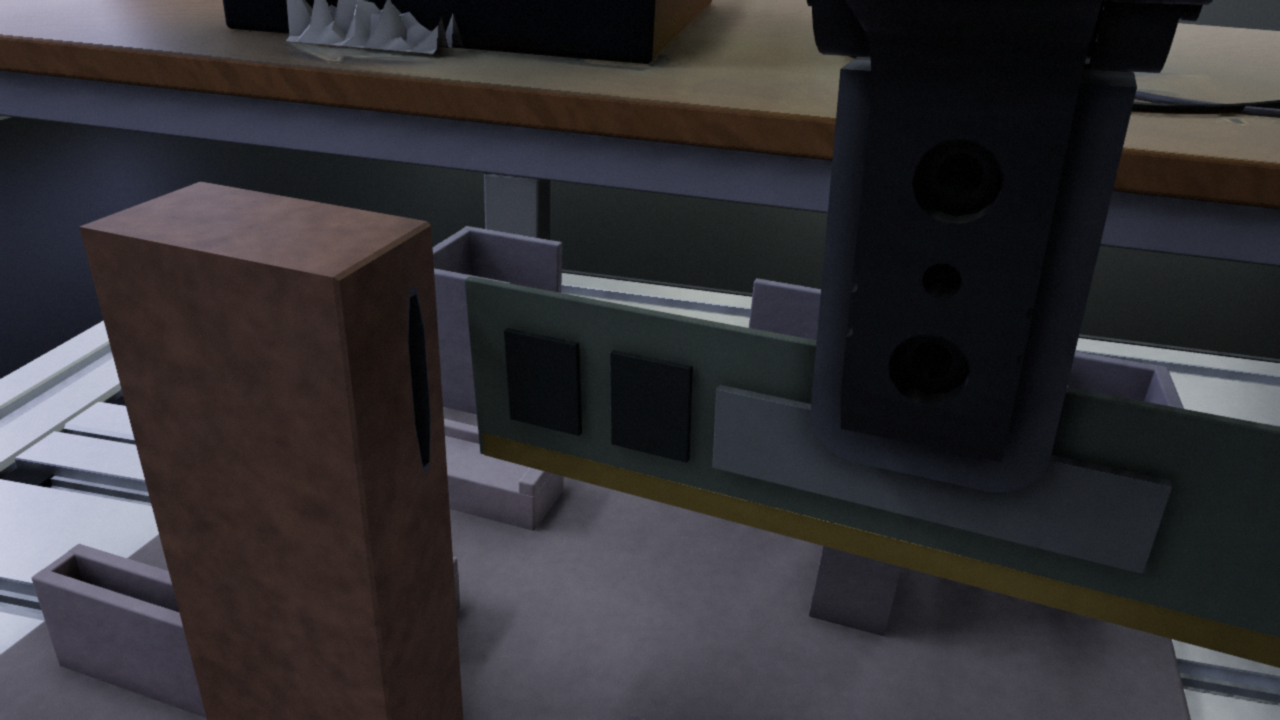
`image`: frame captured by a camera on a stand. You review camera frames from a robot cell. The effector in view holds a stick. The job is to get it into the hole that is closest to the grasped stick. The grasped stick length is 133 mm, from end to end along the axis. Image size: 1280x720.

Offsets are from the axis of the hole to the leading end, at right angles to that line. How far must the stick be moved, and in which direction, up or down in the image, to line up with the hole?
4 mm down
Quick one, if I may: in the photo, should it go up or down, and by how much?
Down, 4 mm
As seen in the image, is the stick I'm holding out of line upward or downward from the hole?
upward
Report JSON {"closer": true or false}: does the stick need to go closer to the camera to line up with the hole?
{"closer": false}
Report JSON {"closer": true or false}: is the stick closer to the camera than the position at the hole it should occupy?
{"closer": true}
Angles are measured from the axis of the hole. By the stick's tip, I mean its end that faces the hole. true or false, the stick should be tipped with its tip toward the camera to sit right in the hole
true
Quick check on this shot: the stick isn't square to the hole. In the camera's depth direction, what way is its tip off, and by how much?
Away from the camera, 6°
